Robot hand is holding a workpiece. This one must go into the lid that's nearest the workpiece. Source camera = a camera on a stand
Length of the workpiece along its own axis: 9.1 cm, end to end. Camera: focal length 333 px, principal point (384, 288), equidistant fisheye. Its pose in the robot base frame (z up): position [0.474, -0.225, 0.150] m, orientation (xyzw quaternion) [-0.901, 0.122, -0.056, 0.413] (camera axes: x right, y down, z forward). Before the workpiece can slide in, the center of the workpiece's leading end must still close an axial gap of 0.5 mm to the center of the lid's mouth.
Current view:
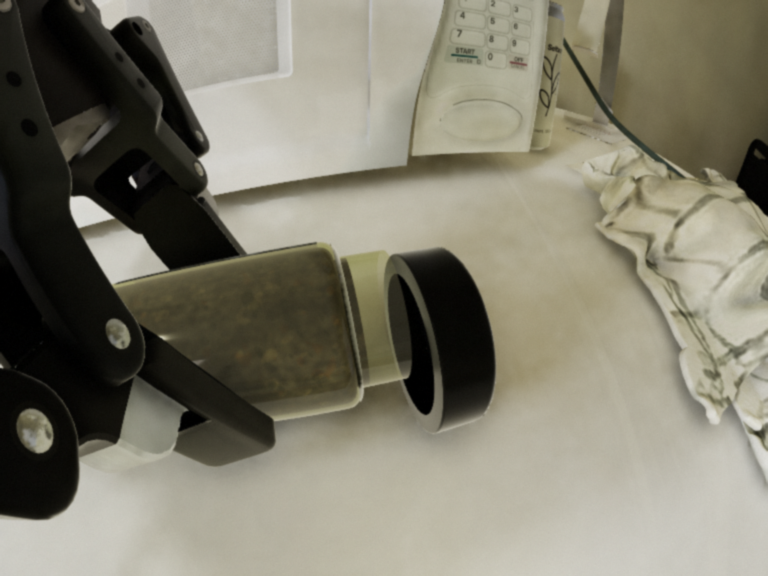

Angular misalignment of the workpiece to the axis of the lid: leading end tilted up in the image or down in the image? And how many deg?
Down, 1°

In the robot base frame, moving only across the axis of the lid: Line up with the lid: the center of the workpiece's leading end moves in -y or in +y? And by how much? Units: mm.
-y, 11.4 mm

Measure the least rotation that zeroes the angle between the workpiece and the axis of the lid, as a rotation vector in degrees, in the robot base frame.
[0, 1, 1]

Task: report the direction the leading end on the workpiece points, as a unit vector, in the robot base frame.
[1.00, -0.02, 0.02]

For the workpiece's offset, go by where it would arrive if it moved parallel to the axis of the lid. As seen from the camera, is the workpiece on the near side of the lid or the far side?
far

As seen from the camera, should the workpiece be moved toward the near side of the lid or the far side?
near

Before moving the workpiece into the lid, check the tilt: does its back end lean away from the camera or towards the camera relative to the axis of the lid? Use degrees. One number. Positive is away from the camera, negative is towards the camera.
1

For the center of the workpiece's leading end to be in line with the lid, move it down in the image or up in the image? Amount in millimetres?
Down, 8.4 mm

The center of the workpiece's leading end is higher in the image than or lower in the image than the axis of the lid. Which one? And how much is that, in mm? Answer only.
Higher, 8.4 mm

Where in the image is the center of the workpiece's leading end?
(392, 314)

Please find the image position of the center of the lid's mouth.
(407, 345)

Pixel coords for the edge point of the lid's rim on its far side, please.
(393, 345)

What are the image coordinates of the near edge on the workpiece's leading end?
(405, 307)

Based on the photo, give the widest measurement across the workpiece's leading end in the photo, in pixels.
130 px

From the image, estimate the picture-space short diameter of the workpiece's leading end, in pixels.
25 px

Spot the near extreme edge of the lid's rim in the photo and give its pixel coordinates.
(429, 345)

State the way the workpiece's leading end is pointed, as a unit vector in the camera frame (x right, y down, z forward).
[0.97, -0.17, 0.17]

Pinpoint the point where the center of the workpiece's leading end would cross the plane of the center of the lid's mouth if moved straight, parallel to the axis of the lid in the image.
(394, 314)

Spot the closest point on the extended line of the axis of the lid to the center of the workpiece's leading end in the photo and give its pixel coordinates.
(405, 345)
